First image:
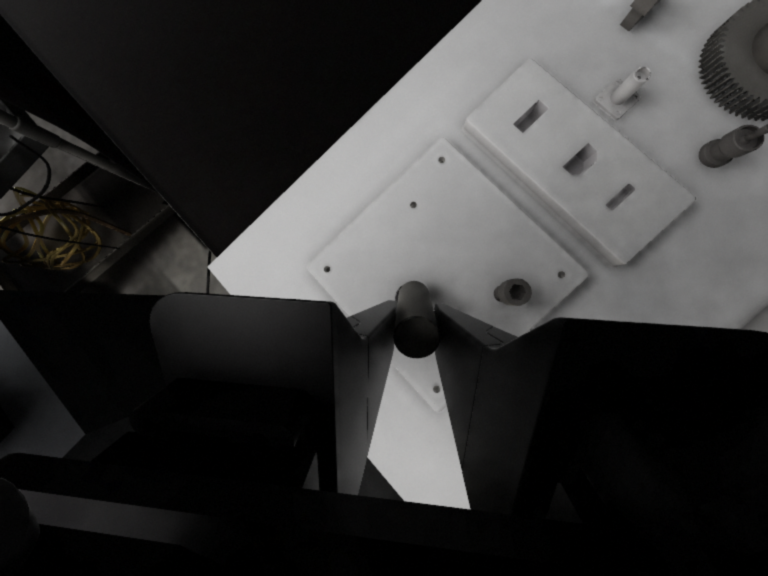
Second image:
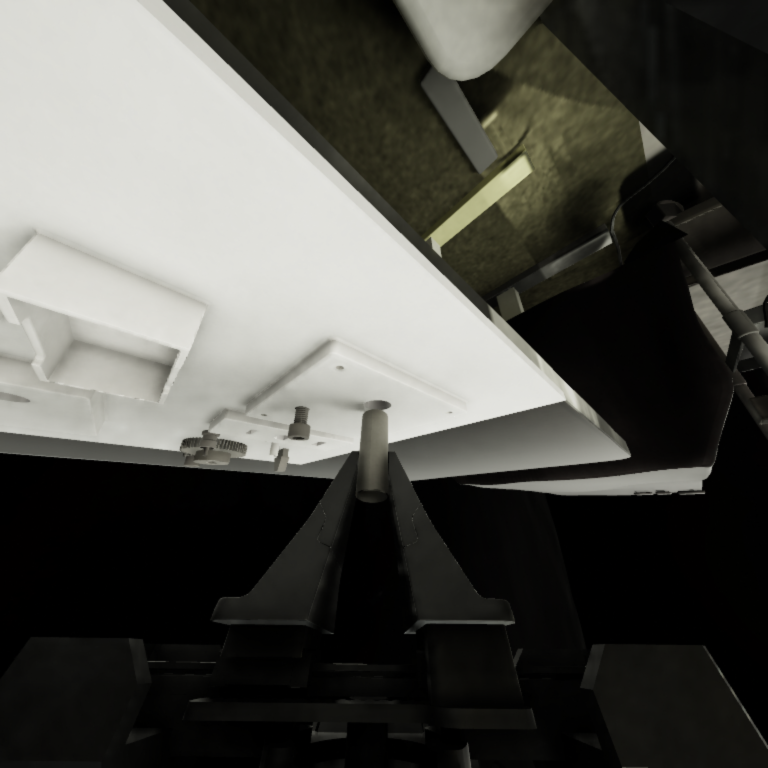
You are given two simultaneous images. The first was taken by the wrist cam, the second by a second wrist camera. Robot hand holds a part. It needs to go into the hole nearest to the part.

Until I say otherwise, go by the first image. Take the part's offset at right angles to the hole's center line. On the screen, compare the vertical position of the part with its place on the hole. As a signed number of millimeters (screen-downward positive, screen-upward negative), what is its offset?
-1.5 mm

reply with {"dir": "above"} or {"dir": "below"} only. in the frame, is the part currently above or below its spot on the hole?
{"dir": "above"}

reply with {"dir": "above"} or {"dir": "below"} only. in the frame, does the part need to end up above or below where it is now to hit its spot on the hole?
{"dir": "below"}

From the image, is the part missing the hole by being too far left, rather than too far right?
No

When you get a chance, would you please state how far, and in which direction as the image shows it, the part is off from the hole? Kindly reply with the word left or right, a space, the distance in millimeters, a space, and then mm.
right 1.4 mm

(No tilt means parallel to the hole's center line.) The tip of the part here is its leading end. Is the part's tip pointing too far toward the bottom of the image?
No
